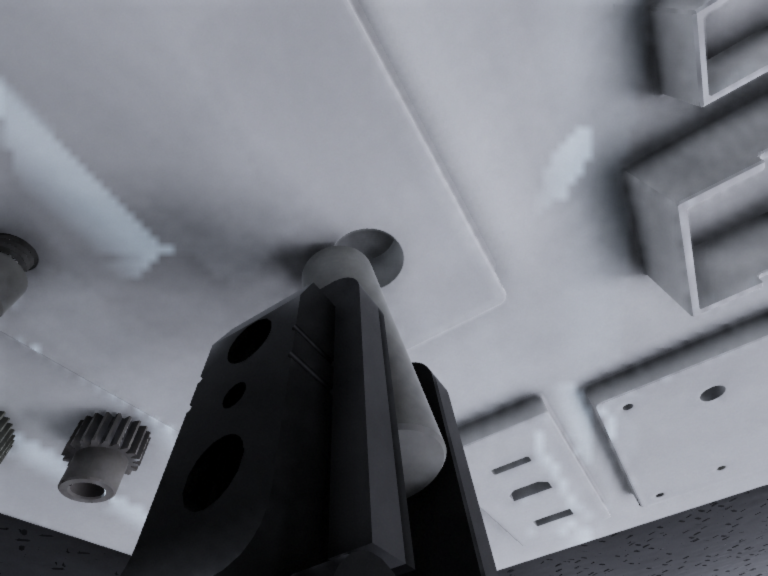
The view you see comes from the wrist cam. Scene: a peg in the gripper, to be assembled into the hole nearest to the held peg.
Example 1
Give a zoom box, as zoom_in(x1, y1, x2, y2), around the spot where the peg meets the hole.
zoom_in(240, 160, 480, 400)
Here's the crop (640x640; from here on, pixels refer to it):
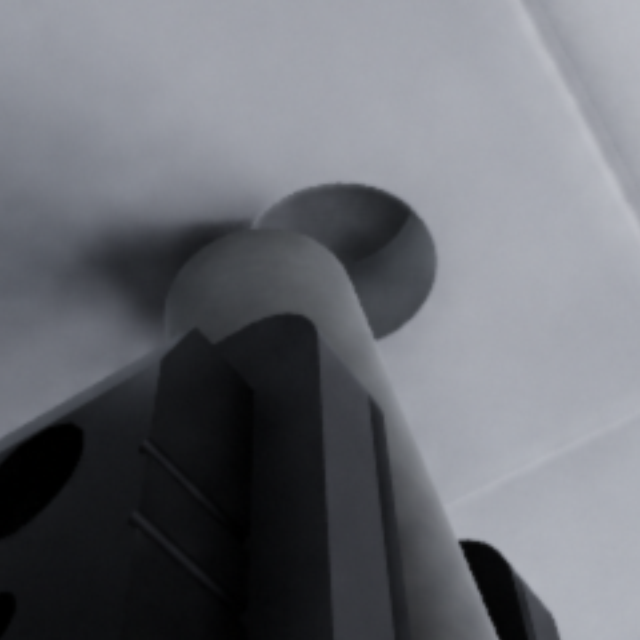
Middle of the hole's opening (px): (338, 270)
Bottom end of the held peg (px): (260, 311)
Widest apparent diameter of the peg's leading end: 190 px
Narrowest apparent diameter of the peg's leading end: 162 px
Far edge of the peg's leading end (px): (268, 389)
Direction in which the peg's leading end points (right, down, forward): [-0.22, -0.52, 0.83]
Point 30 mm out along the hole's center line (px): (370, 528)
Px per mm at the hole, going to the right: 11.6
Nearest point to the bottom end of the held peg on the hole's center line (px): (340, 284)
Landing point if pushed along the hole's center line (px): (260, 297)
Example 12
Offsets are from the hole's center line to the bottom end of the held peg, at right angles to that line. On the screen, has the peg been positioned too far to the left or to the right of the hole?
It has been positioned too far to the left.
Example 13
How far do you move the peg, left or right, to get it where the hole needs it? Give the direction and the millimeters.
7 mm right
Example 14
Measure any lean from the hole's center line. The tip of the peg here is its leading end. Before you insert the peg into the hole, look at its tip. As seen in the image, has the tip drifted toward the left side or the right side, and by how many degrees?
The left side, 7 degrees
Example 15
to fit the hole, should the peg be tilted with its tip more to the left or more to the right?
right
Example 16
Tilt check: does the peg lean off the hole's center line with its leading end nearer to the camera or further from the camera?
Further
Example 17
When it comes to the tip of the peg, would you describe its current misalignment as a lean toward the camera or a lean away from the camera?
Away
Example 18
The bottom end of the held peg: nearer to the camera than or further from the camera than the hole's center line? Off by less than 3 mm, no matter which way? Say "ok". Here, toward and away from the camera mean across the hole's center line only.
ok
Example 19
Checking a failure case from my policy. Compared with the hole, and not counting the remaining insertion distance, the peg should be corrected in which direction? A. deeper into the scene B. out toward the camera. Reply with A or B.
B
